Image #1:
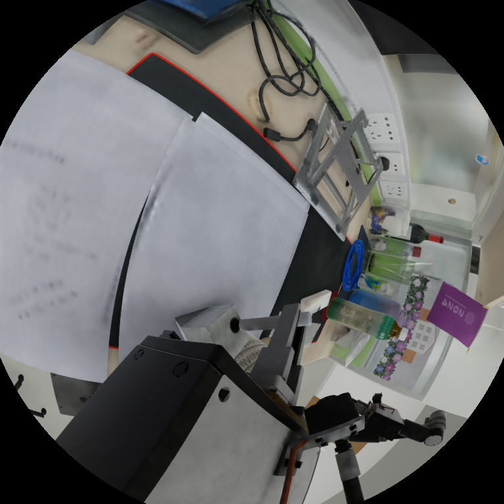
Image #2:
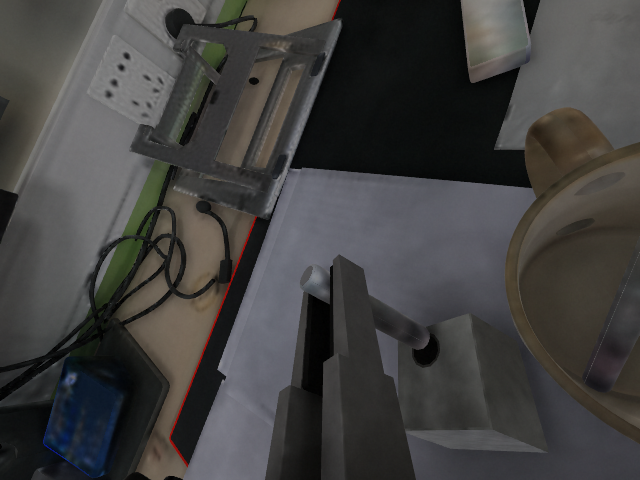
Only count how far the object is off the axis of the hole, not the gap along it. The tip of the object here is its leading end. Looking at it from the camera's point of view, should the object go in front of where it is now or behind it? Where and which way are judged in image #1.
front
